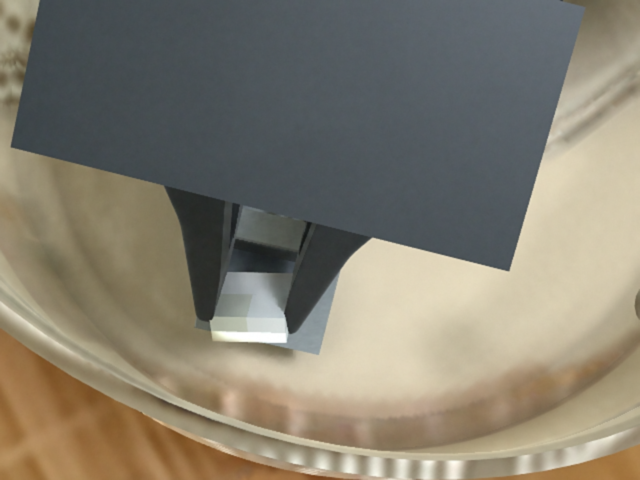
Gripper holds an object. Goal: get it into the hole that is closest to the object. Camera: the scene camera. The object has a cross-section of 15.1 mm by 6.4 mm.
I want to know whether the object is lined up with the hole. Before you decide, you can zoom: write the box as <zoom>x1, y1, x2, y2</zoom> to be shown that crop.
<zoom>170, 160, 450, 440</zoom>
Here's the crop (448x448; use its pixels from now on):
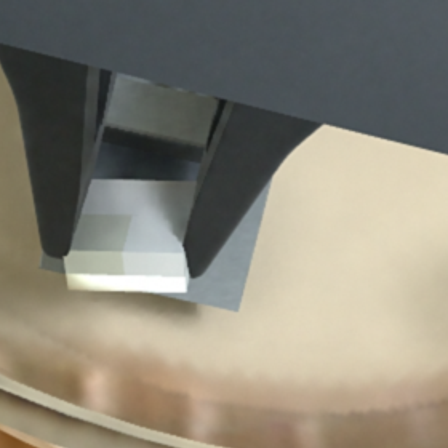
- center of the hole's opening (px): (159, 166)
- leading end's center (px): (143, 199)
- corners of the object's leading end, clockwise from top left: (84, 179), (198, 181), (201, 220), (89, 218)
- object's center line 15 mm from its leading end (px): (125, 271)
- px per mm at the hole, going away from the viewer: 5.5
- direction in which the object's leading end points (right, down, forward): [0.11, -0.56, 0.82]
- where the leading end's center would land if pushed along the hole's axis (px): (163, 121)
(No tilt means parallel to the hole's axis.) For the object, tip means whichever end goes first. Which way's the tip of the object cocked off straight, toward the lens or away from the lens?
Away
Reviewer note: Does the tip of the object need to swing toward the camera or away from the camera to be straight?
The tip needs to swing 3° toward the camera.
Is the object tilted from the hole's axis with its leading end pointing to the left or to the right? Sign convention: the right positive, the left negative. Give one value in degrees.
0
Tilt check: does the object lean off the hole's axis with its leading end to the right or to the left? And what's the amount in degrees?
0 degrees
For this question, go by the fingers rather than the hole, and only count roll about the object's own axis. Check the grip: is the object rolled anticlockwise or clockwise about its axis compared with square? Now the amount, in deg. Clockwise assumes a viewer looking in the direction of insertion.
anticlockwise, 16 degrees
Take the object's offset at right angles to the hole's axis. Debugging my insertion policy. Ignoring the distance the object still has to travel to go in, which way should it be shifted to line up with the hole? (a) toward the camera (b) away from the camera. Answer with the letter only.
b
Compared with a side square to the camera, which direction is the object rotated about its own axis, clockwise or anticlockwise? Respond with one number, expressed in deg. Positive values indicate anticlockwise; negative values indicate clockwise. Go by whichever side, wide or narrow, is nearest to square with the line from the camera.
+17
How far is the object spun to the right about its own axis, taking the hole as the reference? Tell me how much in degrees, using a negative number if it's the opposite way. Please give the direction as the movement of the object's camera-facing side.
-14
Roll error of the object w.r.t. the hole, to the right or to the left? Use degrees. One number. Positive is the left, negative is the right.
+14
